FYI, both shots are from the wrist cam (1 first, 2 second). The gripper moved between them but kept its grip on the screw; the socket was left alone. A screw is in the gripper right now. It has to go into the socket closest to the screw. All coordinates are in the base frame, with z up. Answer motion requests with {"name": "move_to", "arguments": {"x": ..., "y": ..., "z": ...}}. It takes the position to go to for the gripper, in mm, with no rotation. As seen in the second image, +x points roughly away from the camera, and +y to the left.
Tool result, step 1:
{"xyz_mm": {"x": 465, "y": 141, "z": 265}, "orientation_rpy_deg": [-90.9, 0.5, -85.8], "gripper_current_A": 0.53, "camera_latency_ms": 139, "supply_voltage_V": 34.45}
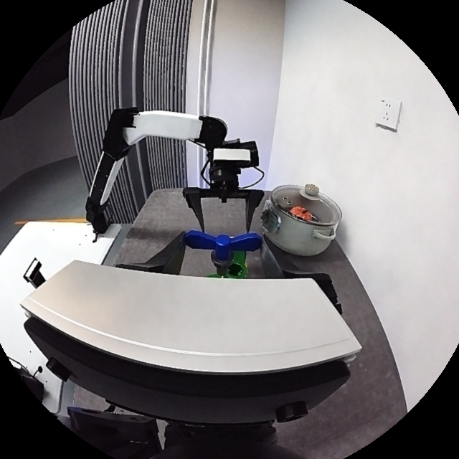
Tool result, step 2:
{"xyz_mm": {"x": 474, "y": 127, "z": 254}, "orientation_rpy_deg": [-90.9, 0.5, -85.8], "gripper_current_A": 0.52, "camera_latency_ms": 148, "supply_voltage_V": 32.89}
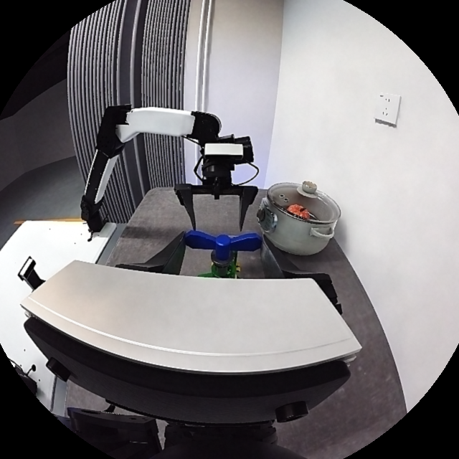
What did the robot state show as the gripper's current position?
{"x": 474, "y": 127, "z": 254}
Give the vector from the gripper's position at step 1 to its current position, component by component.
{"x": 9, "y": -14, "z": -11}
